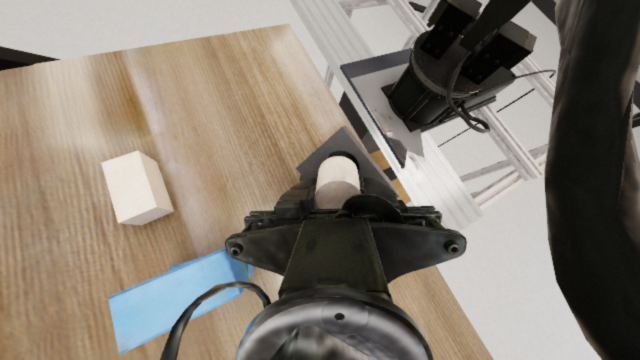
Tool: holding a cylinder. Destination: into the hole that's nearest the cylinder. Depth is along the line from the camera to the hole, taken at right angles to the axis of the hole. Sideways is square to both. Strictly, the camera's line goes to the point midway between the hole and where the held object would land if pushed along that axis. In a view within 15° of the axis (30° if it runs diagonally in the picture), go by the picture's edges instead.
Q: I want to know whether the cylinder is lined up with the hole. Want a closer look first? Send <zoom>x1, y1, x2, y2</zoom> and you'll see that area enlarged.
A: <zoom>290, 140, 390, 240</zoom>
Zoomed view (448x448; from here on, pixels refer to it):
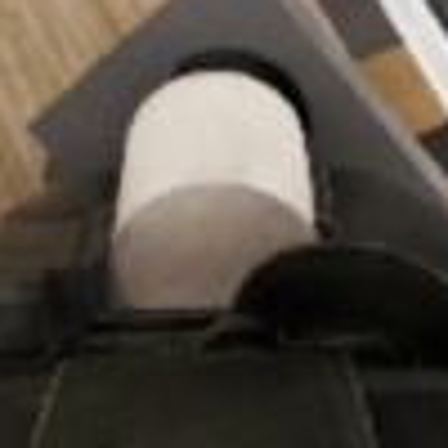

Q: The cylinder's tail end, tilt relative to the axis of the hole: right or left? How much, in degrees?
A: right, 15°

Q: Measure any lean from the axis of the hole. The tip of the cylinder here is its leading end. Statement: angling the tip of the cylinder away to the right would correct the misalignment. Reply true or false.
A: true

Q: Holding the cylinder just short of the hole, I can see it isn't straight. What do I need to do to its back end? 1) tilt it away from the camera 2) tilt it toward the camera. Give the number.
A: 2

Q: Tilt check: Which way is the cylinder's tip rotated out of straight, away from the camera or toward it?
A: The tip is rotated 10° toward the camera.

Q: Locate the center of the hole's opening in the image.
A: [226, 131]

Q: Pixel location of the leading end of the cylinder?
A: [214, 148]

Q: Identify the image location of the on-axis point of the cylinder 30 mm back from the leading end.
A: [215, 264]

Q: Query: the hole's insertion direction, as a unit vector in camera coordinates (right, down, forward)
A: [0.24, -0.31, 0.92]

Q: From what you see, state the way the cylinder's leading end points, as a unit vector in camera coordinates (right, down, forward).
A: [0.07, -0.56, 0.83]

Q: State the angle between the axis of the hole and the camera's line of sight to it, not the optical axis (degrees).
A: 17°

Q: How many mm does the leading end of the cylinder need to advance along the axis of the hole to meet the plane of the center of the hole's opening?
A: Hard to tell at this size: roughly 7 to 23 mm. A closer look would settle it.

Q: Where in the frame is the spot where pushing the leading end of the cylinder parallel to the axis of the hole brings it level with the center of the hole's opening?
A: [225, 127]

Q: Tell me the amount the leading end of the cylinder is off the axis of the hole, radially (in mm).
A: 0.6 mm
